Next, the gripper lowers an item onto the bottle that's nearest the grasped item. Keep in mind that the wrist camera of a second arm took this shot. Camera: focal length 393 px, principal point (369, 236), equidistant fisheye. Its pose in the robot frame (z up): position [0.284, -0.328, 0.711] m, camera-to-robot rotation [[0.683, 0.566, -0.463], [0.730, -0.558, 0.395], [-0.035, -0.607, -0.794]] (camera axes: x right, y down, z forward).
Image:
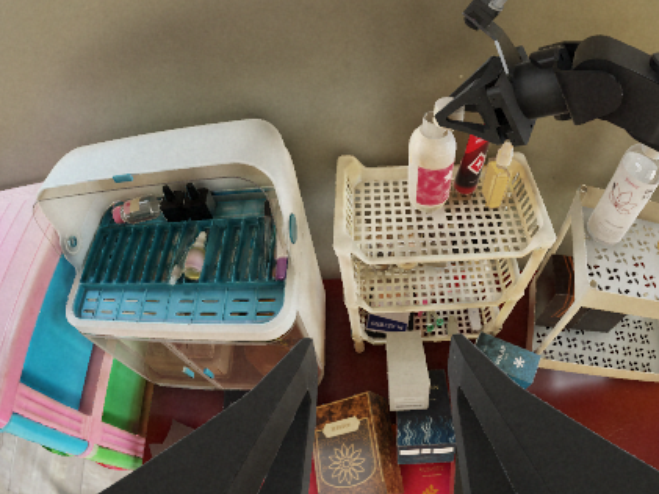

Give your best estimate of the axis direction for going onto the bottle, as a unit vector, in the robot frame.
[0.00, 0.00, -1.00]

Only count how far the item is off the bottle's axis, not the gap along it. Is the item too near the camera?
Yes

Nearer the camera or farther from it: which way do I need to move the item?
Farther from it.

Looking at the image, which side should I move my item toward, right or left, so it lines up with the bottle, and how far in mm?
Left, 15.2 mm

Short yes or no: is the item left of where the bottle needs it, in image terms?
No

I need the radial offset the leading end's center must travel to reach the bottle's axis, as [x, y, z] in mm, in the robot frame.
[-18.2, -0.7, 0.0]
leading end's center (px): (448, 120)
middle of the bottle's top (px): (435, 117)
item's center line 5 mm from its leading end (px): (448, 117)
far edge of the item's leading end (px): (448, 111)
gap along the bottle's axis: 4.9 mm
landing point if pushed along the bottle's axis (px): (447, 124)
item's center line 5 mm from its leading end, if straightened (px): (448, 117)
